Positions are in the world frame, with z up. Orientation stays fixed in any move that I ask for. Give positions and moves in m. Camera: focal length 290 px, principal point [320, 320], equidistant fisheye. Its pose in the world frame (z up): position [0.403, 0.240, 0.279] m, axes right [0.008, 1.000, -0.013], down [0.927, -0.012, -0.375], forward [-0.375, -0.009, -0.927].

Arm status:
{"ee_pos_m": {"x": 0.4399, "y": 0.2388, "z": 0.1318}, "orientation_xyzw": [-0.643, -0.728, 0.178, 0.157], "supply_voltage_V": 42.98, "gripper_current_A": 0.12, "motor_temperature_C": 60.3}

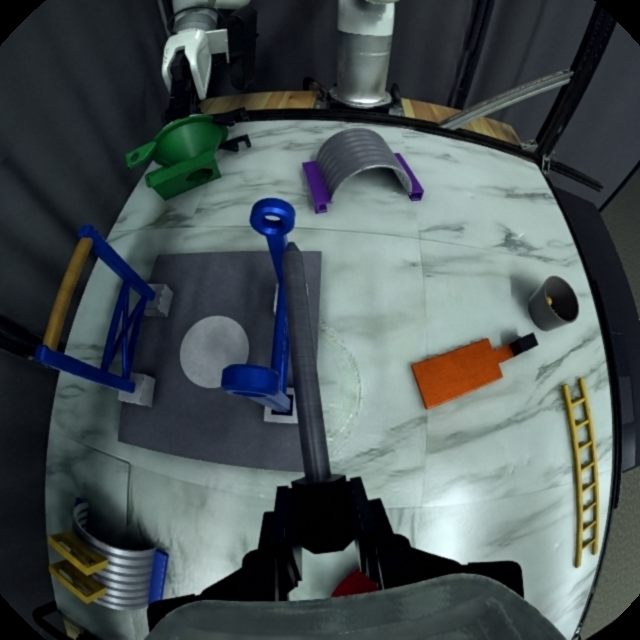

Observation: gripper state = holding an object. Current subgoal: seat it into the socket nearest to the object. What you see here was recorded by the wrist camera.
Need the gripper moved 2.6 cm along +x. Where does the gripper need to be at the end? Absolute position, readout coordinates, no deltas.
{"x": 0.4659, "y": 0.2388, "z": 0.1318}
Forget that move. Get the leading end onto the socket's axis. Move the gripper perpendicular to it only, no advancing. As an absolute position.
{"x": 0.4393, "y": 0.2254, "z": 0.1317}
